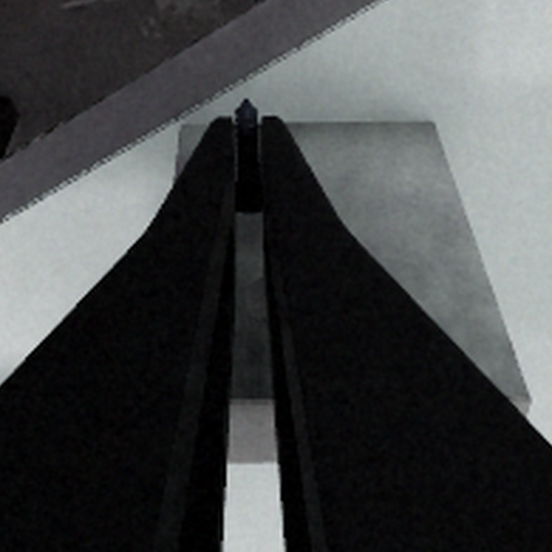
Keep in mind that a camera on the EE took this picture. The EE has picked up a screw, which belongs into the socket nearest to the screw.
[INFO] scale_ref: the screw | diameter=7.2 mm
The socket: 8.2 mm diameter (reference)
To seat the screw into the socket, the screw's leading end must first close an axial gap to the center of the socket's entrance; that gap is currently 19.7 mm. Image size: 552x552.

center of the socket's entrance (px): x=268, y=298
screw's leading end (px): x=249, y=197
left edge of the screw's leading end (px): x=226, y=197
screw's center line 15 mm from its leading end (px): x=246, y=119
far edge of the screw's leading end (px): x=249, y=181
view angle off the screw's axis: 47 deg
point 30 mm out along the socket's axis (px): x=267, y=166
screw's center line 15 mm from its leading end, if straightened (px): x=247, y=125
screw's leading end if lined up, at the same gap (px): x=268, y=216

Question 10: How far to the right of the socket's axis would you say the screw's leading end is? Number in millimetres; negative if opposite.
-2.9

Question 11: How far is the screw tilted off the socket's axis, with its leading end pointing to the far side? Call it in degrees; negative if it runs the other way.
-6

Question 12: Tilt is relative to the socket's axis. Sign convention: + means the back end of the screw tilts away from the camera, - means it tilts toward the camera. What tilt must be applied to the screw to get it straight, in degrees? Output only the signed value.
-6

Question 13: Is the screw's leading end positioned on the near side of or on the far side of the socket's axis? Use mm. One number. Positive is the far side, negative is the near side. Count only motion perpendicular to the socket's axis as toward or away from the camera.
+3.6

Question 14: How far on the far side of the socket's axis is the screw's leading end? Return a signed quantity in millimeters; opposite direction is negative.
+3.6
